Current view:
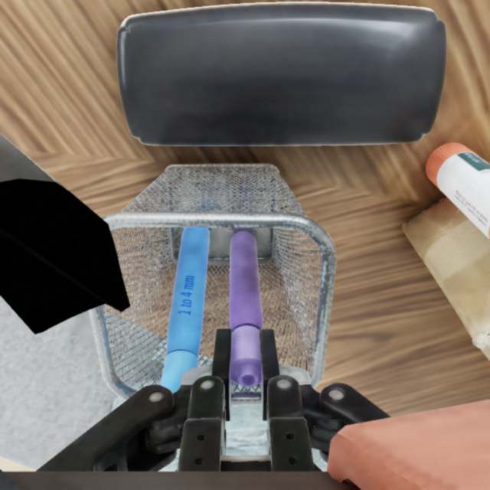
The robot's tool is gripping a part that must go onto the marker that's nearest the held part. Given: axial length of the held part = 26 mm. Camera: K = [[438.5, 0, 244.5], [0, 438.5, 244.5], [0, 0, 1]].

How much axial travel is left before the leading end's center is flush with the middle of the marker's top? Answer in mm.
2.1 mm

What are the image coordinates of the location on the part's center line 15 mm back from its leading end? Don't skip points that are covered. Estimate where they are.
(247, 361)

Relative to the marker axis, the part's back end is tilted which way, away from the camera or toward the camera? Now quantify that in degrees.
1 deg away

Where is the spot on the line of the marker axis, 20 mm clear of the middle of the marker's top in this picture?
(247, 367)

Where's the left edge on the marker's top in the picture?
(230, 336)

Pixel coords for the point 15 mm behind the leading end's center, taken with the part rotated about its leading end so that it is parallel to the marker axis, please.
(246, 360)

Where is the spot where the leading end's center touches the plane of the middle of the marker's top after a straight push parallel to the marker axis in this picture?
(246, 334)

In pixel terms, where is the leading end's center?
(246, 337)

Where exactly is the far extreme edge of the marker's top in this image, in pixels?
(247, 348)

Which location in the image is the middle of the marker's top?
(247, 335)

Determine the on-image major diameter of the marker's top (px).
33

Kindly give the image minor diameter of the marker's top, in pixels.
25
